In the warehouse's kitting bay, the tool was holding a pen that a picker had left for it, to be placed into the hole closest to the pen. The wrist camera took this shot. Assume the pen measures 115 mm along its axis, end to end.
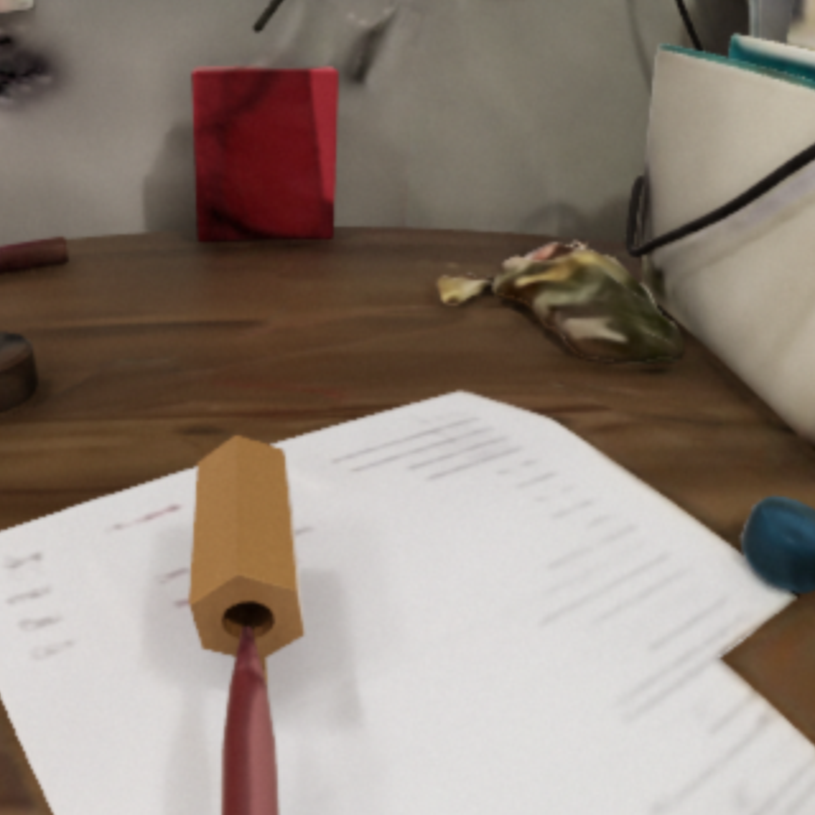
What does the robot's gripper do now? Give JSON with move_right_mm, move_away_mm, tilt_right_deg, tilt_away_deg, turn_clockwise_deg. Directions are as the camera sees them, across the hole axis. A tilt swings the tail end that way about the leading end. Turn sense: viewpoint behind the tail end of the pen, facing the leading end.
{"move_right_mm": 0.2, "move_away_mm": 0.3, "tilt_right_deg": 0, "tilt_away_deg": 0, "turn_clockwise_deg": 0}
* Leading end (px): (246, 627)
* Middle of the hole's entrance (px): (247, 620)
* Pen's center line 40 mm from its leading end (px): (250, 798)
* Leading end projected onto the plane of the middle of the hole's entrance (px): (246, 619)
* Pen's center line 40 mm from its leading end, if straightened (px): (250, 797)
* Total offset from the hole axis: 0.4 mm
